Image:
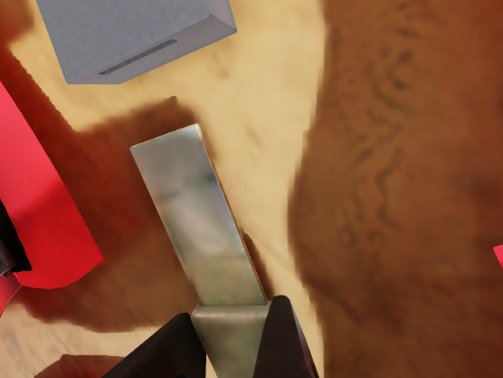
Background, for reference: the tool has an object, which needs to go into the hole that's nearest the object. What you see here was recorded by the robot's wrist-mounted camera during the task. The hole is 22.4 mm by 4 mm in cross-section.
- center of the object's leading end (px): [161, 135]
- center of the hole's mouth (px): [136, 58]
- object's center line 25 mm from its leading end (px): [200, 228]
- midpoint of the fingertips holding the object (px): [237, 322]
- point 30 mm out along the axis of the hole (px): [174, 173]

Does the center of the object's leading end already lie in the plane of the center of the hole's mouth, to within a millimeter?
no
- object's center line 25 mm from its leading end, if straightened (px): [194, 234]
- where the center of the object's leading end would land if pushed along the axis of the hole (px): [132, 50]
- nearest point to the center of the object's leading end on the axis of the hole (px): [162, 135]

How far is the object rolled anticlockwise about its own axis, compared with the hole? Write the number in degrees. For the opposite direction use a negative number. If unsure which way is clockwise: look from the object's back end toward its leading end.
6

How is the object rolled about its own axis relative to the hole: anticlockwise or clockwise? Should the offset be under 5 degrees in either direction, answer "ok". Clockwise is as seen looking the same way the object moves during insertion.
anticlockwise

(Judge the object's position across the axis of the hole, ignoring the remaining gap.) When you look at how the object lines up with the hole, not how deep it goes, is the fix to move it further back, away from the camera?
Yes

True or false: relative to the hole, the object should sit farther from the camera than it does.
True

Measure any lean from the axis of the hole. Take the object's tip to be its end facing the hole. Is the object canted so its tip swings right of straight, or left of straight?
Left

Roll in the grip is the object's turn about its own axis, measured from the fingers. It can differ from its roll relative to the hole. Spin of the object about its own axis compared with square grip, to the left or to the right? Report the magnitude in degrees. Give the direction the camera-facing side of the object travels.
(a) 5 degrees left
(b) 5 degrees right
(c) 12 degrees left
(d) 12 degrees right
c

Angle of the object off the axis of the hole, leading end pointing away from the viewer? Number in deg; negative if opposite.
-5

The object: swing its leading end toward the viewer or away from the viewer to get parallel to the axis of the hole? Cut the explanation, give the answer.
away
